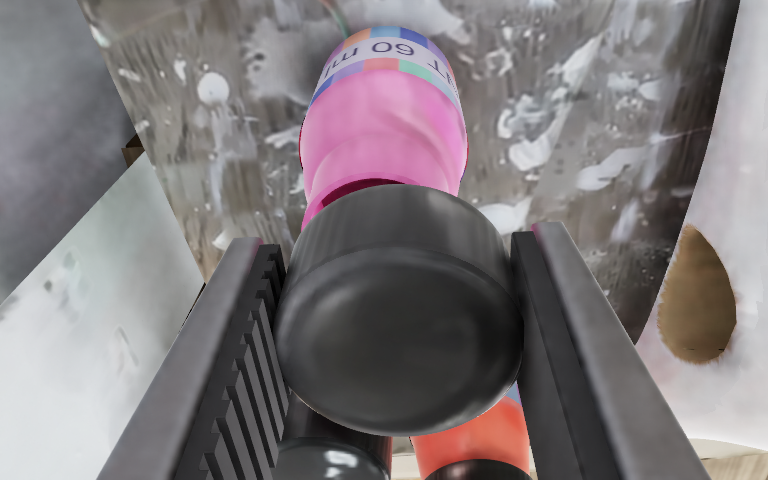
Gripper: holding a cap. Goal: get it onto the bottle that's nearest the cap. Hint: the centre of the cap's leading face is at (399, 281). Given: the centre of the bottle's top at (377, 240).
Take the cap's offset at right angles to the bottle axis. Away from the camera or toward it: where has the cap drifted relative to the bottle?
Toward it
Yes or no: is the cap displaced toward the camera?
Yes
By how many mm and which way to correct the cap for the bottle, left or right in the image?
4.2 mm left
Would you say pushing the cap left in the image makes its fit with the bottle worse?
No
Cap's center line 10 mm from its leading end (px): (399, 321)
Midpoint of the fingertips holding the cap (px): (398, 291)
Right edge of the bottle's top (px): (454, 243)
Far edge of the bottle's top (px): (375, 300)
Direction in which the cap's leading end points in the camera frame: [0.03, -0.54, 0.84]
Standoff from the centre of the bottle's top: 14.3 mm
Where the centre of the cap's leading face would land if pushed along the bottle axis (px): (400, 233)
